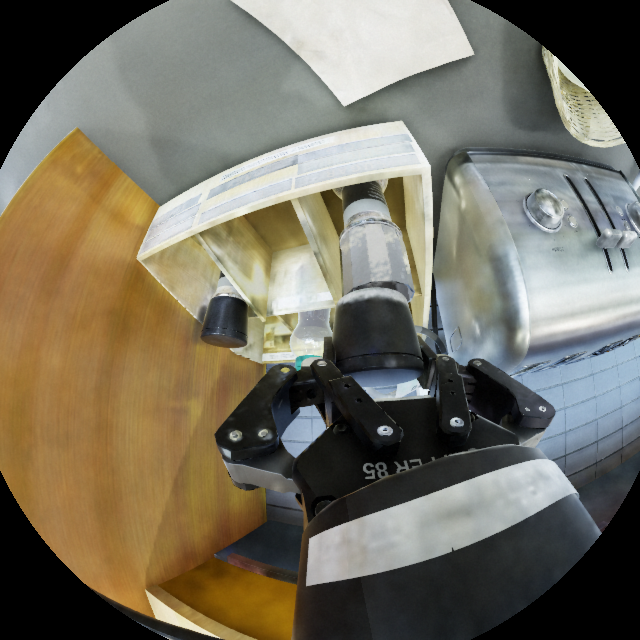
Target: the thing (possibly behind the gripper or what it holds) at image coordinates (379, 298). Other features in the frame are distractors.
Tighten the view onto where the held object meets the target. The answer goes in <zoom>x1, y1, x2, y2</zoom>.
<zoom>280, 240, 430, 390</zoom>
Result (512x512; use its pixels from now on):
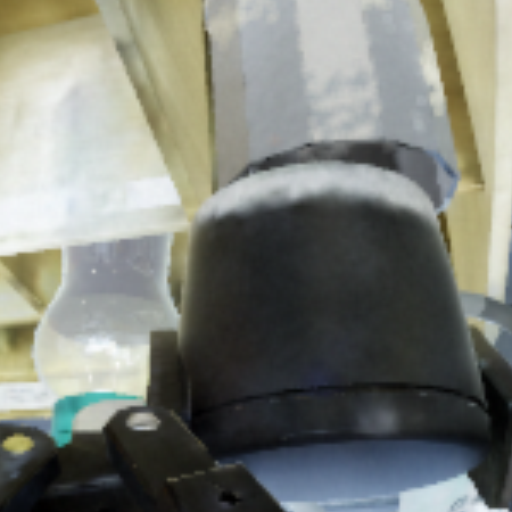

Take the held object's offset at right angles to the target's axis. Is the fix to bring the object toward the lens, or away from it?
Toward the lens, 3 mm.

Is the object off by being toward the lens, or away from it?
Away from the lens, 3 mm.

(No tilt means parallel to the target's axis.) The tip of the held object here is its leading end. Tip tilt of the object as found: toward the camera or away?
As found, the tip is tilted 3.5° away from the camera.

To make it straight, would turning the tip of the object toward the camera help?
Yes

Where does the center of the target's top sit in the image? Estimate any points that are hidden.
(339, 199)

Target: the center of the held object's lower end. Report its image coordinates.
(312, 225)

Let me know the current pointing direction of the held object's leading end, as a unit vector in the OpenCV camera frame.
[0.02, -0.91, 0.42]

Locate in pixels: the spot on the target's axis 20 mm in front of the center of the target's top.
(349, 293)

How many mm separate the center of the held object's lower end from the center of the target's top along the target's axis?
4 mm

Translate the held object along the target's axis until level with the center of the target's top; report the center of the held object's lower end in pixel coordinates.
(310, 209)

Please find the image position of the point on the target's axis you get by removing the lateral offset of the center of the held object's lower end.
(341, 215)

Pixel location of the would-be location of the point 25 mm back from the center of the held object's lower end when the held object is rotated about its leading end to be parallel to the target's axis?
(322, 343)
